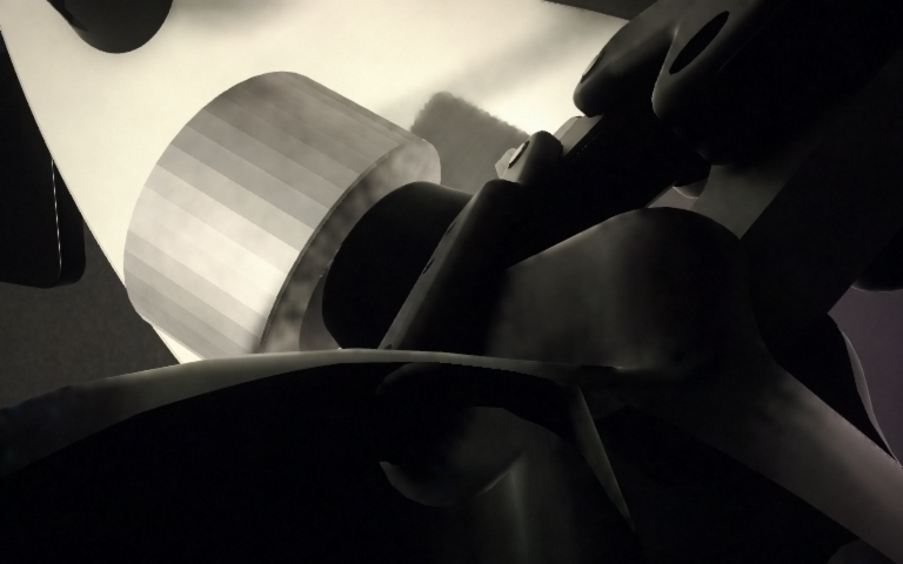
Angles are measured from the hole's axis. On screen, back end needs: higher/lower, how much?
Higher, 3°
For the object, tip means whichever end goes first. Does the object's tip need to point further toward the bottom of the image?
Yes
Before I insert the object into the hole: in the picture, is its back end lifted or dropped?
Dropped
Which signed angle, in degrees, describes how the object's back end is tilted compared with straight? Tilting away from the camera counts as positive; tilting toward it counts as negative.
-11°
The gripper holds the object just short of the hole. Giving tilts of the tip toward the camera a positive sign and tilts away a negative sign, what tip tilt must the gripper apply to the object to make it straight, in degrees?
+11°
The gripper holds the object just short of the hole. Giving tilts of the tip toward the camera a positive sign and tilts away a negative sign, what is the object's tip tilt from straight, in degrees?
-11°
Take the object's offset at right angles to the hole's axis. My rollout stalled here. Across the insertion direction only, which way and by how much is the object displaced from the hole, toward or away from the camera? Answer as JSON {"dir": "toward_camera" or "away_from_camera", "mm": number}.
{"dir": "toward_camera", "mm": 19.5}
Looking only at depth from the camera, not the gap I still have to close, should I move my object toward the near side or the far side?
Toward the far side.
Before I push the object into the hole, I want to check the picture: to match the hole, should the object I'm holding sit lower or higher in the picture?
lower
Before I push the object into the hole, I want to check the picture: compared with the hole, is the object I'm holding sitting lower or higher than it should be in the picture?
higher
